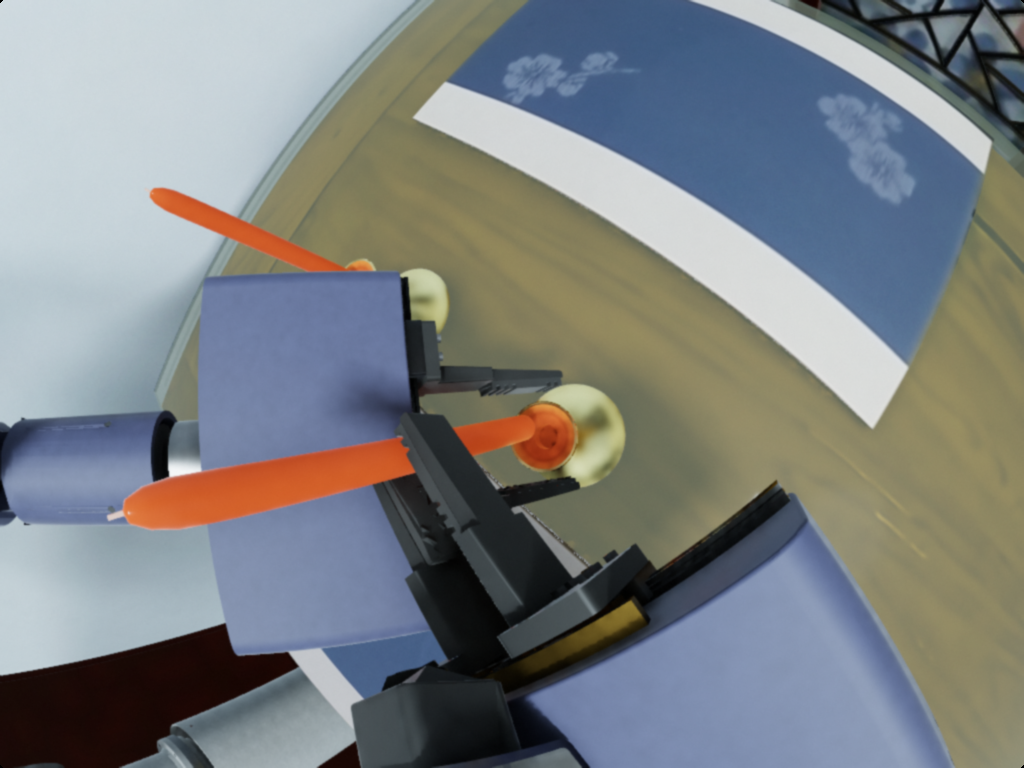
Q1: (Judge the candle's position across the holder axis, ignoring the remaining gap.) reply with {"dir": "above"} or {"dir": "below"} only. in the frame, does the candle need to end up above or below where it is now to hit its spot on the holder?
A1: {"dir": "below"}

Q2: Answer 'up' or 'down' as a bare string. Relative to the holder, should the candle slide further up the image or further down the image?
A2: down

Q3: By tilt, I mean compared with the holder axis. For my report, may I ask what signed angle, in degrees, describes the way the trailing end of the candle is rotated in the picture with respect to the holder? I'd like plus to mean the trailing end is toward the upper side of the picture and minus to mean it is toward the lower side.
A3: -6.9°

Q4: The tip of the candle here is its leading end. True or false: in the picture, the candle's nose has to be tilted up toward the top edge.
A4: False

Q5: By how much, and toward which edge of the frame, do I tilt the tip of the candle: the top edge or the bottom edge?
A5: 6.9° toward the bottom edge

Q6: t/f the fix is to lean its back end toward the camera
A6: true

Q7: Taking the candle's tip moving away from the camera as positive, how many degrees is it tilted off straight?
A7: -6.0°

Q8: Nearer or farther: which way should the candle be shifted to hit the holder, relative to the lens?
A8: Nearer

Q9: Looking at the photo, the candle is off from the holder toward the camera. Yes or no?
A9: No

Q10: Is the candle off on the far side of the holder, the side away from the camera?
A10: Yes
